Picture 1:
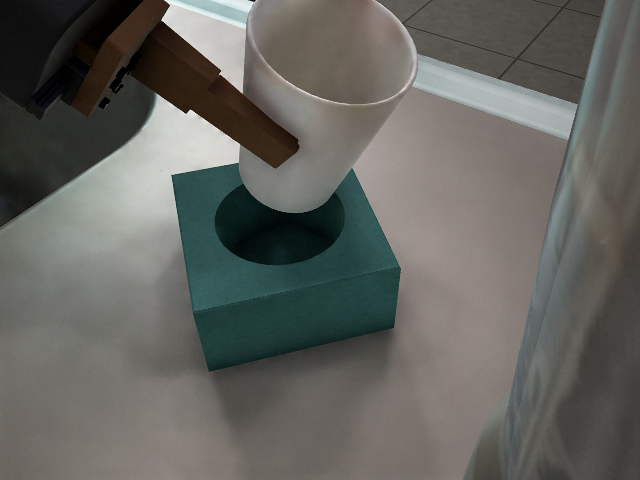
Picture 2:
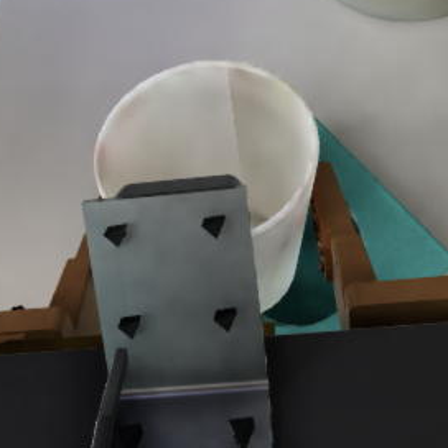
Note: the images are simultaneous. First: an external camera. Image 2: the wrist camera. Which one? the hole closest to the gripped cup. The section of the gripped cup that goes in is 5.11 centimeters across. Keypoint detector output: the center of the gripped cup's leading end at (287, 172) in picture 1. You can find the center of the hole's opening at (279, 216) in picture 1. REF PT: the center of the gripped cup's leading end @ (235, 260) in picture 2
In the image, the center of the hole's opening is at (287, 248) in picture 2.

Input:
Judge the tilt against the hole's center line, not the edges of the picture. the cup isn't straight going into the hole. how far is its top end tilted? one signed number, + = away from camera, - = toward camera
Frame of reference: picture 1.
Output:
-14°

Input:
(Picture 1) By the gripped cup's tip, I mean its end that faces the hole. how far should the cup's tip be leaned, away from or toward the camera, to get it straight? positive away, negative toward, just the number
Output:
-14°

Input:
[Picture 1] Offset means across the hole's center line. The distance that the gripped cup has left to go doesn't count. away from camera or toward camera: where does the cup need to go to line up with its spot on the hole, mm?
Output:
toward camera, 18 mm

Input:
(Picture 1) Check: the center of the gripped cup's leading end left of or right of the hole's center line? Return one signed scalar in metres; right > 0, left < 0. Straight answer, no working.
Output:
0.005

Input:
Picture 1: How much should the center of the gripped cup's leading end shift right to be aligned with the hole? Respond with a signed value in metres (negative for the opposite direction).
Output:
-0.005
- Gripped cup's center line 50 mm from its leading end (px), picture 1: (316, 93)
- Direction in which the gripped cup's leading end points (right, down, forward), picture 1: [-0.26, 0.50, 0.83]
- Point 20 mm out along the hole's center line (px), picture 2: (280, 243)
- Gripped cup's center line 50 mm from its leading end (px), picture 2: (217, 192)
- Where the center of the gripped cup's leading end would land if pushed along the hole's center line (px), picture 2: (240, 262)
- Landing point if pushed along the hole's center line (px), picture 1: (289, 188)
